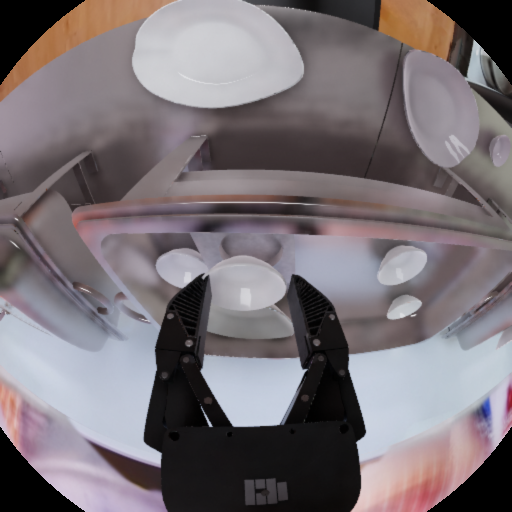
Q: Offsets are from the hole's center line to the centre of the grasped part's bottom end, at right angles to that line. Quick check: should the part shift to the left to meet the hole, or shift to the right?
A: It should shift to the right.

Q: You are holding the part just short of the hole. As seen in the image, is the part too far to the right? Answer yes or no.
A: No

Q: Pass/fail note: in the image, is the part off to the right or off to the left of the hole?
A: Off to the left

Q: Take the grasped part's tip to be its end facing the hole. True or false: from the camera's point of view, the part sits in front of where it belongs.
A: False

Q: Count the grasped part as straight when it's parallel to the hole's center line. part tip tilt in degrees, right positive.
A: -3

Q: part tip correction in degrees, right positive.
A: 3
